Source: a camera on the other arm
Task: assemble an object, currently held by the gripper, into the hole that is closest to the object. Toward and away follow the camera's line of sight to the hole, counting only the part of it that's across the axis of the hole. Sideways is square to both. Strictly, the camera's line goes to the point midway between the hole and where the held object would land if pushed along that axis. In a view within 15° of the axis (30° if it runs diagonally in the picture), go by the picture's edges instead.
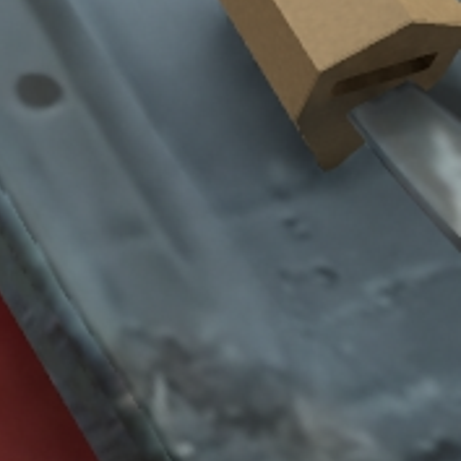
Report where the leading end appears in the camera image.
(378, 96)

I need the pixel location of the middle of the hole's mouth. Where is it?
(382, 75)

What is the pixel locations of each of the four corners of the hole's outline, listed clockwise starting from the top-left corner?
(335, 81), (439, 50), (428, 69), (326, 99)

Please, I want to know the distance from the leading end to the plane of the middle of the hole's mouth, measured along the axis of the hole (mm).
3.8

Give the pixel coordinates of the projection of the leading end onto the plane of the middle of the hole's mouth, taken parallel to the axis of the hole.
(368, 81)

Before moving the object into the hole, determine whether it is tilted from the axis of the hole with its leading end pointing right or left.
Left

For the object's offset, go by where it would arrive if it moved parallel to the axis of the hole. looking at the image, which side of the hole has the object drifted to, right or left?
left

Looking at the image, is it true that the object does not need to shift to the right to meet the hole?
No
